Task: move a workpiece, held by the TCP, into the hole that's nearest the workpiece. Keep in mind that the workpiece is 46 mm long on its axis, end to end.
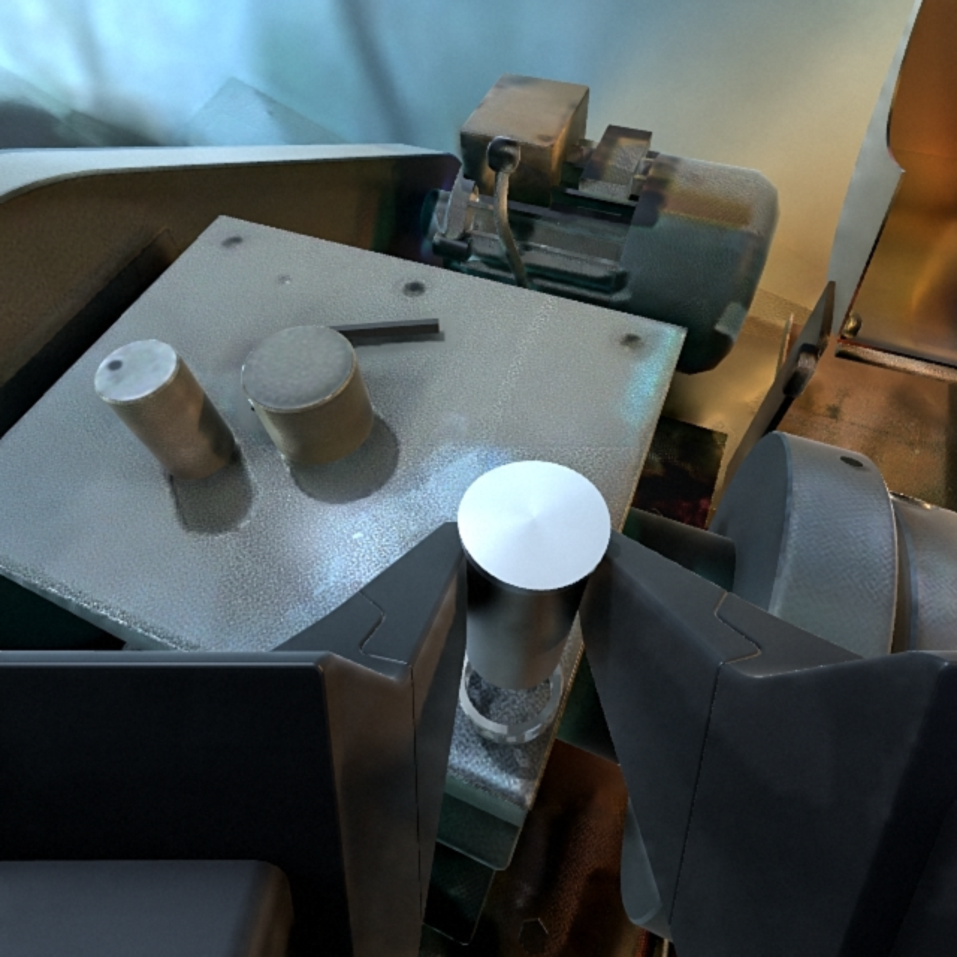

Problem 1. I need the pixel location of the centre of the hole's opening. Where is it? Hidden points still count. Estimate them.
[508, 677]

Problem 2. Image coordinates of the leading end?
[513, 641]

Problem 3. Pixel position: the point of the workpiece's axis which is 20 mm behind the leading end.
[520, 598]

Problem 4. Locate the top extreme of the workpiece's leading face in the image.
[511, 596]

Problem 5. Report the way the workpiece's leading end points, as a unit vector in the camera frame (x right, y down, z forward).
[-0.02, 0.60, 0.80]

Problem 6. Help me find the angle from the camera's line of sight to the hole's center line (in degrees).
13

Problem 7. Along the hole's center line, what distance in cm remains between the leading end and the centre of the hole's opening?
Can't tell exactly when looking along the axis: roughly 0.70 to 2.30 cm. A side view would settle it.

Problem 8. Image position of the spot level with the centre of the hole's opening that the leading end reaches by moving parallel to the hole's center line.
[513, 667]

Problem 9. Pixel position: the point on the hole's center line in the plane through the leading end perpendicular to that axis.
[507, 652]

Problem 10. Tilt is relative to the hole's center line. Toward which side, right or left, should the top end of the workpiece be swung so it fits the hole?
left

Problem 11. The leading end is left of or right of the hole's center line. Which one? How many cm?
0.12 cm right

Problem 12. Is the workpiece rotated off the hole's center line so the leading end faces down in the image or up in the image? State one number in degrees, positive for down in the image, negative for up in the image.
5

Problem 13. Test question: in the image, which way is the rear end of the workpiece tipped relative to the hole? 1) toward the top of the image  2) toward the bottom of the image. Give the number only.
1

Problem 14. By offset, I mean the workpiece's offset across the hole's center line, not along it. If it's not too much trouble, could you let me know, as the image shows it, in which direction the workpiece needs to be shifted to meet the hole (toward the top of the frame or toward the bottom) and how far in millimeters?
Toward the bottom of the frame, 2.3 mm

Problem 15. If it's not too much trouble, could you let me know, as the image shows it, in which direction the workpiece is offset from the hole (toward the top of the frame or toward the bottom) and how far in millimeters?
Toward the top of the frame, 2.3 mm
